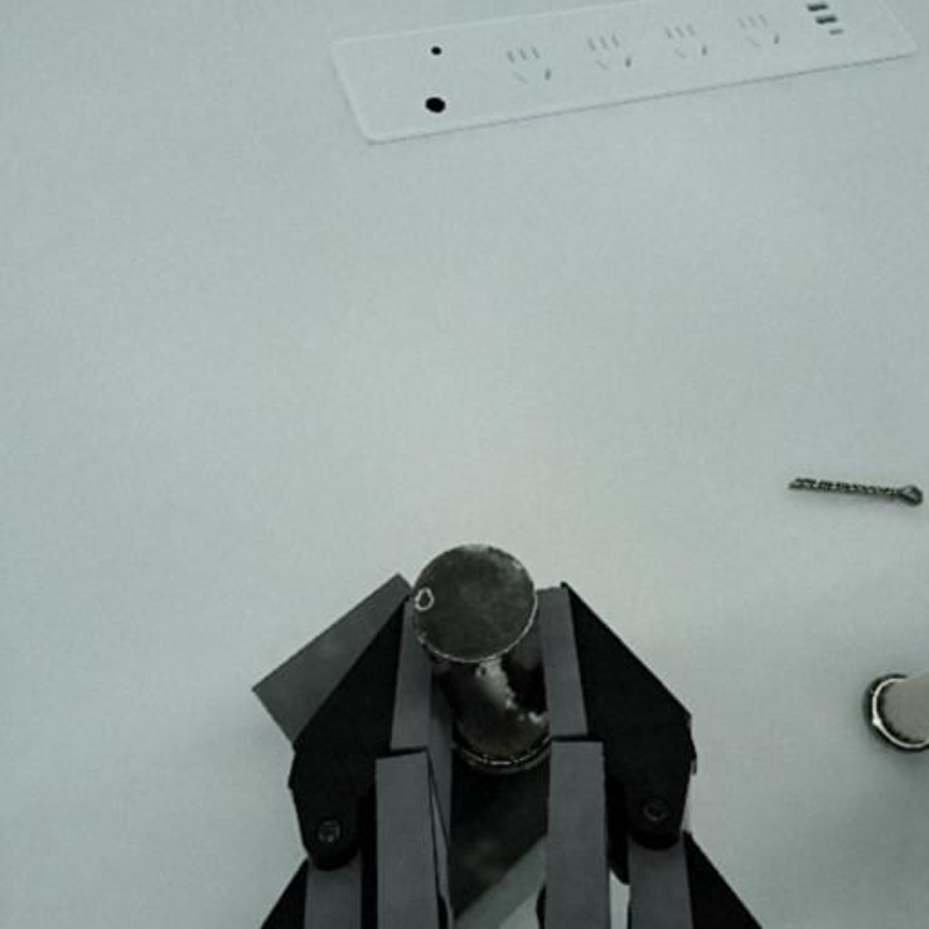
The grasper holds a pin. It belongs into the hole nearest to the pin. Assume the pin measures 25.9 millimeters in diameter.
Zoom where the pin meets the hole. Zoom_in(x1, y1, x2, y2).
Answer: zoom_in(300, 429, 800, 929)
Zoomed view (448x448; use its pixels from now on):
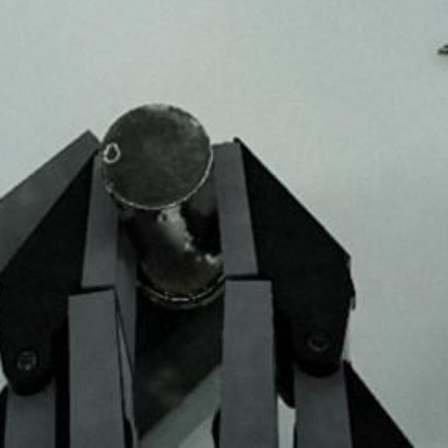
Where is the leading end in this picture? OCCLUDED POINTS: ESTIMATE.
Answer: (182, 256)
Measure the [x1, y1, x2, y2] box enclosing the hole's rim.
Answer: [74, 244, 184, 357]
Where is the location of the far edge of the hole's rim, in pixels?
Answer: (112, 248)
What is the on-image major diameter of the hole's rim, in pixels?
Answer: 114 px
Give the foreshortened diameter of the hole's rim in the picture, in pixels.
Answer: 108 px
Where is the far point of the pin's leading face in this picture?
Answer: (164, 207)
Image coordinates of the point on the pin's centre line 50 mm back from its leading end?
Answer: (162, 183)
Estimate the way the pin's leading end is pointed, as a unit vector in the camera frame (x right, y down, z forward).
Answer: [0.11, 0.51, 0.85]
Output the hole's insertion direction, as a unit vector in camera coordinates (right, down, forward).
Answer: [0.12, 0.57, 0.81]
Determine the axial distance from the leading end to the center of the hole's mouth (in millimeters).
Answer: 5.1 mm
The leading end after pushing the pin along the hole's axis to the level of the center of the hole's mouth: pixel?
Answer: (184, 263)
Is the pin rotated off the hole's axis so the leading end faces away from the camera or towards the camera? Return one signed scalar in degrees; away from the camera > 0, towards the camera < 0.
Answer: 4
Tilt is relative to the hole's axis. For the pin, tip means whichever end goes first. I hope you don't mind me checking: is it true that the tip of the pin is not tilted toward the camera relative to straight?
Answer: Yes
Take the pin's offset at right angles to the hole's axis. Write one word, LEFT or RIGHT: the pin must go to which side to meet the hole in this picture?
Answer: LEFT
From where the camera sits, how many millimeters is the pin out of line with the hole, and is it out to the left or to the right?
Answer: 15.5 mm, to the right
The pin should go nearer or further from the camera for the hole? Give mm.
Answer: Nearer, 3.4 mm.
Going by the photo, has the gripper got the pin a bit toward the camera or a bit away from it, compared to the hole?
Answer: A bit away from the camera, 3.4 mm.
